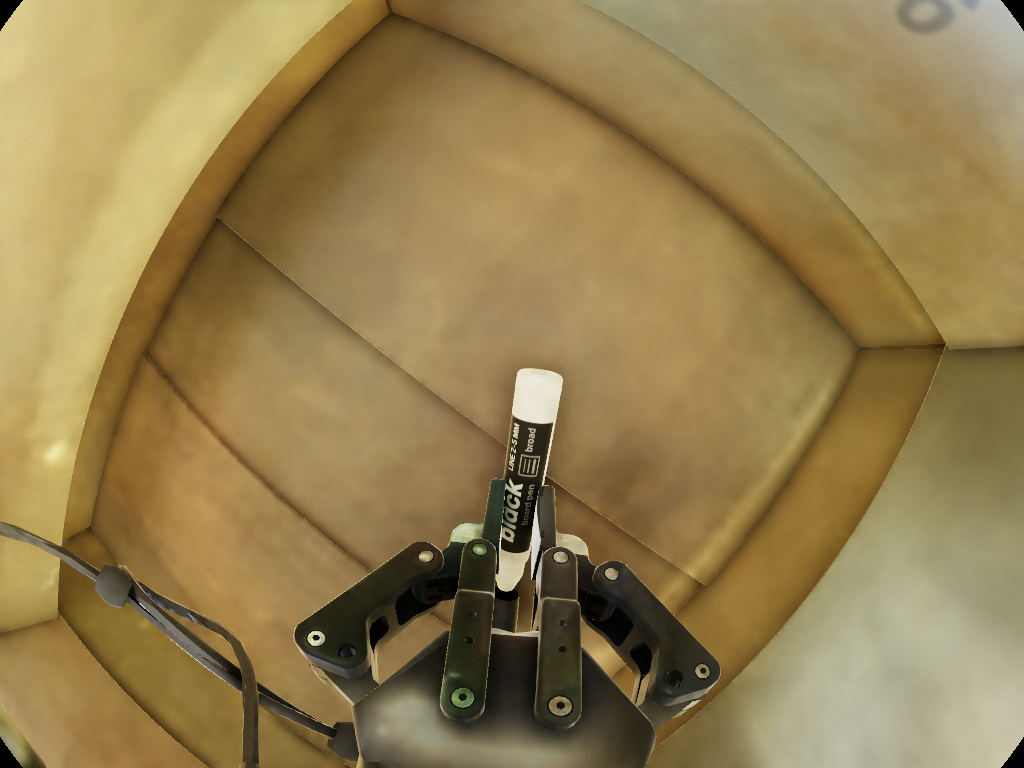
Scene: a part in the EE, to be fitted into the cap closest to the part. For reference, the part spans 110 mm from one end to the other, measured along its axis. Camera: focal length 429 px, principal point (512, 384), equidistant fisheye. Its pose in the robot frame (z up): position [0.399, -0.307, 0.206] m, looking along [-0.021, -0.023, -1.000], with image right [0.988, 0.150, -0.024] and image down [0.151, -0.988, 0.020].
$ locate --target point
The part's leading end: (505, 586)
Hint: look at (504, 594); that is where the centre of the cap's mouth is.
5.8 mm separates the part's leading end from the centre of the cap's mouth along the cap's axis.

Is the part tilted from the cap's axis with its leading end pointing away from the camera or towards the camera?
Away

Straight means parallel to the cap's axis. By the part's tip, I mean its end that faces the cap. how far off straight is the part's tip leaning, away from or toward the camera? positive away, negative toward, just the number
+13.8°

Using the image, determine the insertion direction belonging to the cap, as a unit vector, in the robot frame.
[0.00, -1.00, 0.01]

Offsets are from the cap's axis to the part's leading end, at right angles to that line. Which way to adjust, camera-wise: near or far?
Far.

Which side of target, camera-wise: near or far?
Near.

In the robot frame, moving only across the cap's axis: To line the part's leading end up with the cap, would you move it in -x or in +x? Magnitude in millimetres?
0 mm

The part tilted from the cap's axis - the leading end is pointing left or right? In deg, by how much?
0.1° left

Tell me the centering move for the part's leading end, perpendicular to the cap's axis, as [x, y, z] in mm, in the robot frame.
[0.1, 0.0, -2.0]

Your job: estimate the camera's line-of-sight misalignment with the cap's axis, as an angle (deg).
61.3

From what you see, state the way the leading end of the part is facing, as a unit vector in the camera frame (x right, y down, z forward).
[-0.13, 0.96, 0.25]

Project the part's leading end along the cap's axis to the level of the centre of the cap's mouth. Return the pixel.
(504, 595)

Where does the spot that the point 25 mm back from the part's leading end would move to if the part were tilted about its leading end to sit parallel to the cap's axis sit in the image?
(513, 542)

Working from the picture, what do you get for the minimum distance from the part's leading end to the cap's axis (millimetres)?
2
